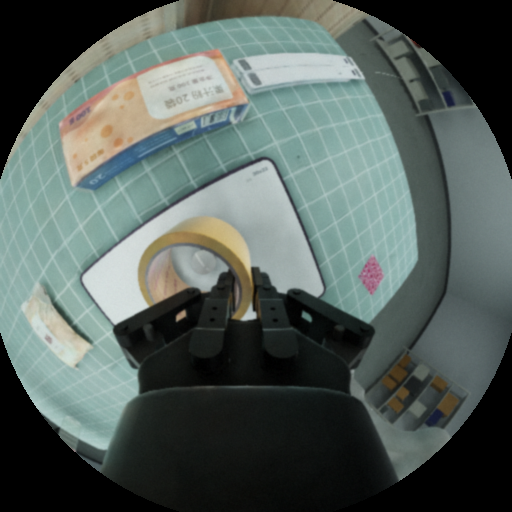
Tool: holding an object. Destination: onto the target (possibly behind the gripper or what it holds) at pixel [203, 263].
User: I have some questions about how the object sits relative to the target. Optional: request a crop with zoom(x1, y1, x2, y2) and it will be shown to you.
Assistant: zoom(140, 200, 270, 330)
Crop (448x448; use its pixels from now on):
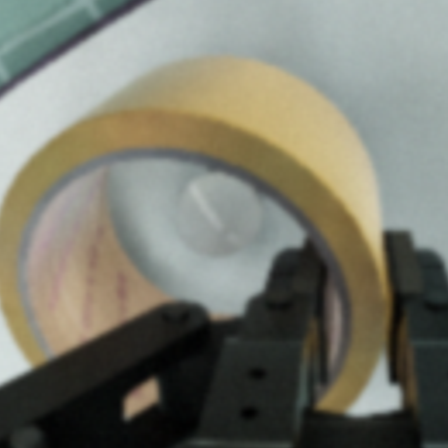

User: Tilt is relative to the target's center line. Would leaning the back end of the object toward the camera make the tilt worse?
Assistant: No

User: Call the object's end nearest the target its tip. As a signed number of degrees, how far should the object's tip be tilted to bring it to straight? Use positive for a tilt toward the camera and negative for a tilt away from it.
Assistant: -8°

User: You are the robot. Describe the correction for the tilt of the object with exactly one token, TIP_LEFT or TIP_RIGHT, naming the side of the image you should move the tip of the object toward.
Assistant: TIP_LEFT

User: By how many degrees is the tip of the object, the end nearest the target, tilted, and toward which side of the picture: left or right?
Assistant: 15° to the right

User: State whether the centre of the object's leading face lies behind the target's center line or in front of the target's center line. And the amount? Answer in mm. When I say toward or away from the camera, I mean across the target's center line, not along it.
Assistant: 6 mm in front

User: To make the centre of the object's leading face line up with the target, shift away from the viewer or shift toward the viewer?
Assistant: away

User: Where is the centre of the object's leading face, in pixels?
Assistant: (222, 211)

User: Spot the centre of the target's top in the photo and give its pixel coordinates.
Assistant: (218, 217)

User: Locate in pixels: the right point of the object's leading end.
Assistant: (380, 207)

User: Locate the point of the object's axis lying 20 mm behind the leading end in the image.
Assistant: (208, 242)

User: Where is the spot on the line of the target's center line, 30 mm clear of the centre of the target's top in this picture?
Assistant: (221, 247)

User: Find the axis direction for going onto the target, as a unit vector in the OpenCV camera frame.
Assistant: [-0.30, -0.24, 0.92]

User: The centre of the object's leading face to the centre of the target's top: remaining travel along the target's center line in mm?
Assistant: Unclear at this size: roughly 0 to 22 mm. A closer look would settle it.

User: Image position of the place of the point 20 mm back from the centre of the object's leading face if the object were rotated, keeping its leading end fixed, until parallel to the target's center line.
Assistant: (225, 231)

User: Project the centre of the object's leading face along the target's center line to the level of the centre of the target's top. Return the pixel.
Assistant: (220, 199)
